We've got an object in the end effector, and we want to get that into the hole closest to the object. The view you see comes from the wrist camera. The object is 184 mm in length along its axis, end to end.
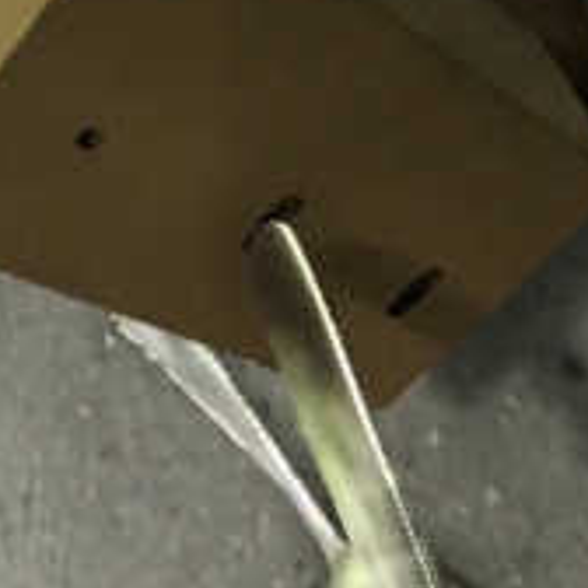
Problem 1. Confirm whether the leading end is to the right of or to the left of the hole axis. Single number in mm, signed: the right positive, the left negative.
-2

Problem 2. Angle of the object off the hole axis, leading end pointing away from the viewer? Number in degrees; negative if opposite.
7

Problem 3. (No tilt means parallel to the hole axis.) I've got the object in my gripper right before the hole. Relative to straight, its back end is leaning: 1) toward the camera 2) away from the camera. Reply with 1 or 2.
1

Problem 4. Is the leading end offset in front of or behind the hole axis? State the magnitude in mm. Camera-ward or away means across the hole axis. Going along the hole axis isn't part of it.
8 mm in front

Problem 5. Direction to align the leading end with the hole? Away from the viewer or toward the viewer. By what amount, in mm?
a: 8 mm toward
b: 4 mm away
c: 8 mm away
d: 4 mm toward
c
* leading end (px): [260, 233]
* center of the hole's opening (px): [271, 225]
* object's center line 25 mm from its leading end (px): [307, 341]
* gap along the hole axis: 8 mm
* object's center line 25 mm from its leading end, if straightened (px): [314, 355]
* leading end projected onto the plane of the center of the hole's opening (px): [244, 196]
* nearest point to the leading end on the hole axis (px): [287, 260]
